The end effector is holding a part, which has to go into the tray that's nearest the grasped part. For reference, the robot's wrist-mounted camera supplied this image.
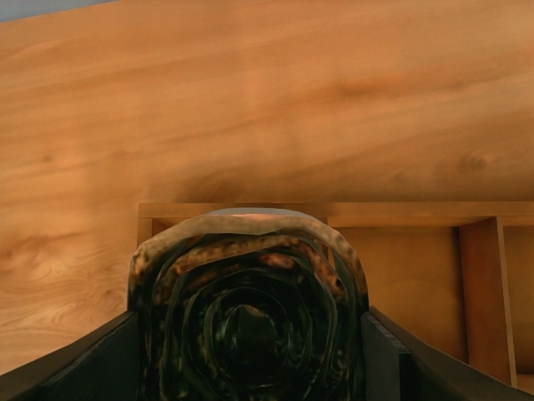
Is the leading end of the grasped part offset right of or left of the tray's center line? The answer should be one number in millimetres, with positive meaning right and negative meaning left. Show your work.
Leading end at (259, 296), tray at (236, 303)
Gap along the axis ≈ 11.1 mm
Pushed straight in, it lands at (260, 295)
Its miss has a component of 23.7 px right
Scale that way ≈ 2.15 px/mm
Offset = 23.7 / 2.15 = 11.0 mm
Answer: +11.0
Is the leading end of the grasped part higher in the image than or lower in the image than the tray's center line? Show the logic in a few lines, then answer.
Leading end at (259, 296), tray at (236, 303)
Gap along the axis ≈ 11.1 mm
Pushed straight in, it lands at (260, 295)
Its miss has a component of 8.0 px up in the image
Scale that way ≈ 2.2 px/mm
Offset = 8.0 / 2.2 = 3.6 mm
Answer: Higher
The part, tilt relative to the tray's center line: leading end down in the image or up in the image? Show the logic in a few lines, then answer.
Leading end at (259, 296)
50 mm back along its center line: (253, 337)
If it were straight, that would be at (254, 303)
The difference has a component of 34.3 px down in the image
At about 3.12 px/mm, that's 34.3 / 3.12 = 11.0 mm
Its rear end leans asin(11.0 / 50) = 13° that way, so its leading end points up in the image
Answer: Up
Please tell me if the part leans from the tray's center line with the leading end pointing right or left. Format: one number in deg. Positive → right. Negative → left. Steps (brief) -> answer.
Leading end at (259, 296)
50 mm back along its center line: (253, 337)
If it were straight, that would be at (254, 303)
The difference has a component of 1.2 px left
At about 3.02 px/mm, that's 1.2 / 3.02 = 0.4 mm
Its rear end leans asin(0.4 / 50) = 0° that way
Answer: 0
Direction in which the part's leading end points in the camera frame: [0.02, -0.05, 1.00]
